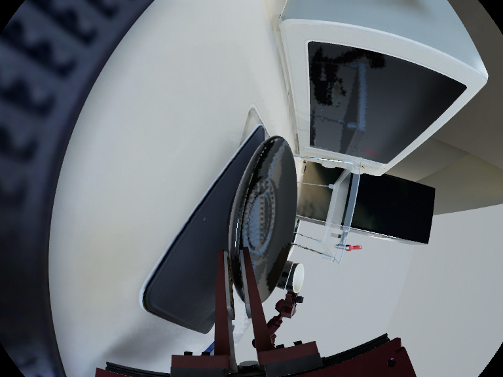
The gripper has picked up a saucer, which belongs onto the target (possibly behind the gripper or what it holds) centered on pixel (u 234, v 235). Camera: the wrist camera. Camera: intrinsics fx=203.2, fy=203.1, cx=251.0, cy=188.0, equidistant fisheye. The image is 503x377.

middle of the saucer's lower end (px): (250, 218)
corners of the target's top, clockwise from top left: (265, 118), (266, 209), (208, 336), (136, 306)
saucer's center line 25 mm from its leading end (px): (275, 222)
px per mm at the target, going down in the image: 1.0
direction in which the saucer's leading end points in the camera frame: [-0.90, -0.08, 0.42]
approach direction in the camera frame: [-0.93, -0.21, 0.30]
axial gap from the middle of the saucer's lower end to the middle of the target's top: 11 mm
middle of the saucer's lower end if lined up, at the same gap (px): (245, 238)
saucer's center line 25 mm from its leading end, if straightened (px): (275, 225)
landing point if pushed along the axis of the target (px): (239, 215)

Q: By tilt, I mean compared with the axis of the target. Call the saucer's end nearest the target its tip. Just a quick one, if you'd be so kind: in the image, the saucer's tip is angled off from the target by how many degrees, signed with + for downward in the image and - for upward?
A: +5°

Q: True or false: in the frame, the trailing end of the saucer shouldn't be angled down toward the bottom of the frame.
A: False

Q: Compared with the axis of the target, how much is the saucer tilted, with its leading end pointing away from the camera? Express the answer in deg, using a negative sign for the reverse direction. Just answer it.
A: 9

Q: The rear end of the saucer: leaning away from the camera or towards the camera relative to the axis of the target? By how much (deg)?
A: towards, 9°

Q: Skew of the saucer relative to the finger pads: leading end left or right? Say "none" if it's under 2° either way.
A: left
